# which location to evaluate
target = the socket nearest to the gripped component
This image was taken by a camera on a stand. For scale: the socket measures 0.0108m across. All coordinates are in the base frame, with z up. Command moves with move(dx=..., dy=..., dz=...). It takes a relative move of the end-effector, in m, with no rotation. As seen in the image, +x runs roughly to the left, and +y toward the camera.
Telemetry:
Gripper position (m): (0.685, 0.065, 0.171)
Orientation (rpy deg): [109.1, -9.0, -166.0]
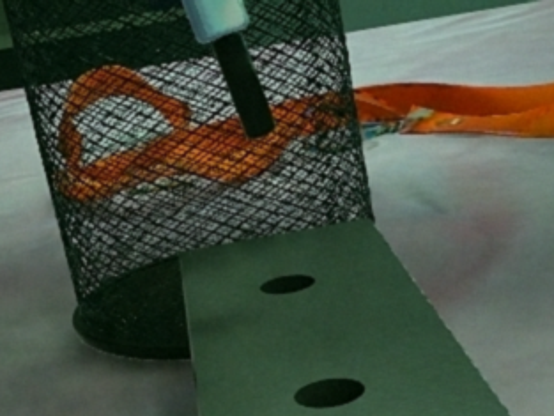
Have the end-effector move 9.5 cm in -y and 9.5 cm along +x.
move(dx=0.095, dy=-0.095, dz=0.000)
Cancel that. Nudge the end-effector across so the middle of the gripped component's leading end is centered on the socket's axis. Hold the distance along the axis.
move(dx=0.000, dy=-0.002, dz=0.000)
